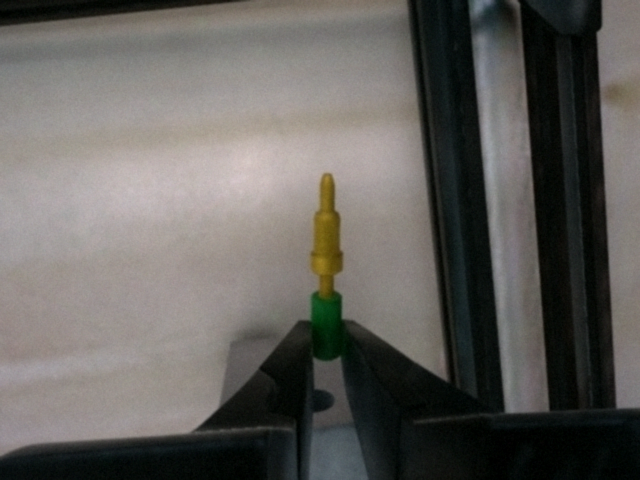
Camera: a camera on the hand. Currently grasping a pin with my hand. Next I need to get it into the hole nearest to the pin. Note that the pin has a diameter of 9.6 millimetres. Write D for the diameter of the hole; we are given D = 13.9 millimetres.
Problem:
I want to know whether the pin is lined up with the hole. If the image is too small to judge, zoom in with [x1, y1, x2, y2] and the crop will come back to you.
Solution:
[210, 210, 440, 440]
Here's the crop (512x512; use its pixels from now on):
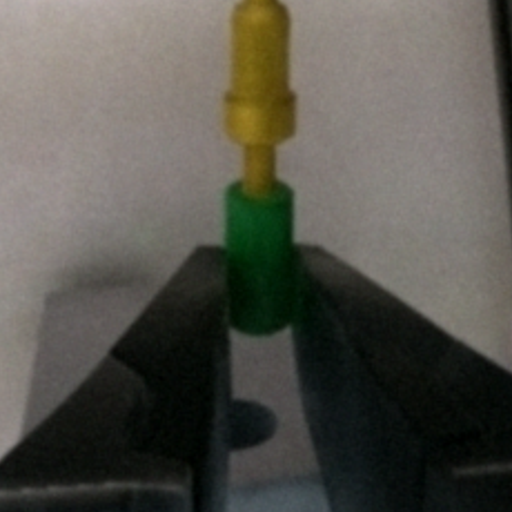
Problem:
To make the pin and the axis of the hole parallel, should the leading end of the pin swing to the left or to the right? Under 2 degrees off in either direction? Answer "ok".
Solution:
ok
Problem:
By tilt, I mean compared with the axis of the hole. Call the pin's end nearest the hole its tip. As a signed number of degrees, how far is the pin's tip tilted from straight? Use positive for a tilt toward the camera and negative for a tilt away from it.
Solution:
-12°
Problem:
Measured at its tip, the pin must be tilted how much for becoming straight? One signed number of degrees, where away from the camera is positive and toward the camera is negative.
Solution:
-12°
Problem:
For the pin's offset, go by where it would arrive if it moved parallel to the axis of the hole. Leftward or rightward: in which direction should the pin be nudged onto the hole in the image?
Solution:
Leftward
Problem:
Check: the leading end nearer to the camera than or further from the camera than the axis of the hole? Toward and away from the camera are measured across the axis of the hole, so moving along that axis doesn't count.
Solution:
nearer
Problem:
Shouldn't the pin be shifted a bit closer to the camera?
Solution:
No
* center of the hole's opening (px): (231, 423)
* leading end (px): (258, 317)
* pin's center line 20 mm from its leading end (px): (259, 190)
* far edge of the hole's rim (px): (232, 398)
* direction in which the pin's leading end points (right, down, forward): [0.00, 0.96, 0.29]
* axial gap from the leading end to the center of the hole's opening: 17.6 mm
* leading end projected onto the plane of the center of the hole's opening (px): (259, 436)
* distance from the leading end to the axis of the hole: 5.3 mm
